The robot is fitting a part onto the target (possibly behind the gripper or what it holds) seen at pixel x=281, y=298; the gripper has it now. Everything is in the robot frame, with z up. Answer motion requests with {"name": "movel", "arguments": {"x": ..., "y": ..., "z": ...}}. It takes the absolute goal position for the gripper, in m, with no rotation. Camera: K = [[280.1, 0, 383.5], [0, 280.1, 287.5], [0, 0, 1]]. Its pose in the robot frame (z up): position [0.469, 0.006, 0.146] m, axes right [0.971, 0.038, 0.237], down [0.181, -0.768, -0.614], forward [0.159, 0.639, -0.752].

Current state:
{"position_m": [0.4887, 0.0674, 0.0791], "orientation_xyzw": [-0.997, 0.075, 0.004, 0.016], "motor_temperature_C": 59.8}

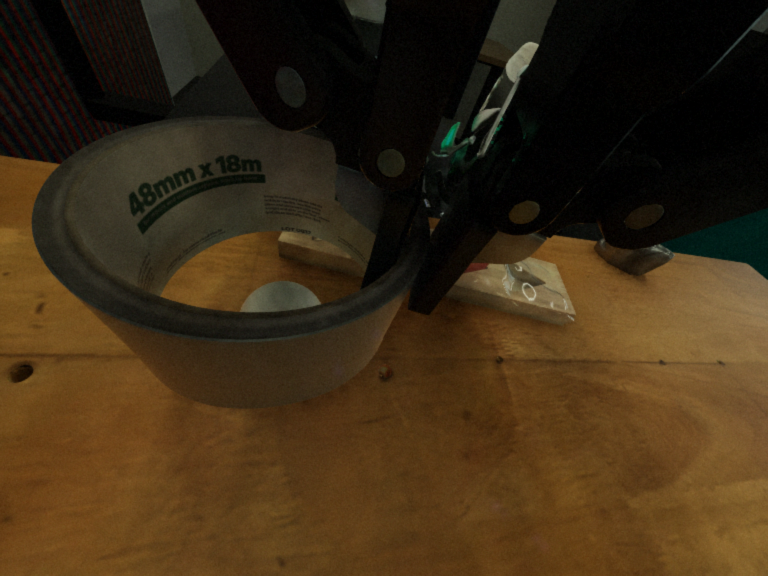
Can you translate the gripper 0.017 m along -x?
{"name": "movel", "arguments": {"x": 0.4717, "y": 0.0674, "z": 0.0791}}
